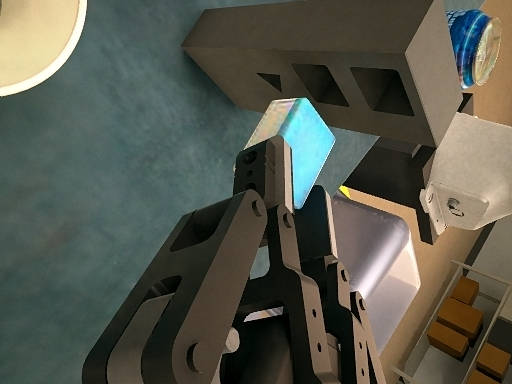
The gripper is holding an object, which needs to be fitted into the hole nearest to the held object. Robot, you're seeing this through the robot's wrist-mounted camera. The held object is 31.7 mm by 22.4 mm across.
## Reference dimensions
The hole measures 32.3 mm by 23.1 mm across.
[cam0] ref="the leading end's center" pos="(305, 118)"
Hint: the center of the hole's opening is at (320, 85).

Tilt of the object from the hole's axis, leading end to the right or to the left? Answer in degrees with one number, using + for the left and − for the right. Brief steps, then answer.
Leading end at (305, 118)
10 mm back along its center line: (296, 134)
If it were straight, that would be at (295, 135)
The difference has a component of 0.6 px to the right
At about 2.04 px/mm, that's 0.6 / 2.04 = 0.3 mm
Its tail end leans asin(0.3 / 10) = 2° that way, so its leading end points to the left
Answer: 2

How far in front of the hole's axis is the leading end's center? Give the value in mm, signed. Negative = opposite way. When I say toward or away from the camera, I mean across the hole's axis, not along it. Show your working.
Leading end at (305, 118), hole at (320, 85)
Gap along the axis ≈ 21.4 mm
Pushed straight in, it lands at (325, 83)
Its miss has a component of 4.0 px toward the viewer
Scale that way ≈ 0.95 px/mm
Offset = 4.0 / 0.95 = 4.2 mm
Answer: 4.2

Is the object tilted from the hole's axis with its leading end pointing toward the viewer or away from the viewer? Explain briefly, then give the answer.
If it were straight, the object would be seen about 68° from end-on
It's seen about 60° from end-on
Its tail end leans 68 - 60 = 8° toward the viewer, so its leading end points away from the viewer
Answer: Away

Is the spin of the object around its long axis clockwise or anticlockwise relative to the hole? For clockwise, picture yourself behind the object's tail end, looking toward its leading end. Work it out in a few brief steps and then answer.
Across its leading end, its midline runs from (288, 97) to (320, 138)
Matched to the hole, that would run from (291, 96) to (317, 138)
So it's rolled about 7° anticlockwise
Answer: Anticlockwise
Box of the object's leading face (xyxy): [271, 95, 337, 138]
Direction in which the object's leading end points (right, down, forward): [0.46, -0.84, 0.28]
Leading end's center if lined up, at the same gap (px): (300, 119)
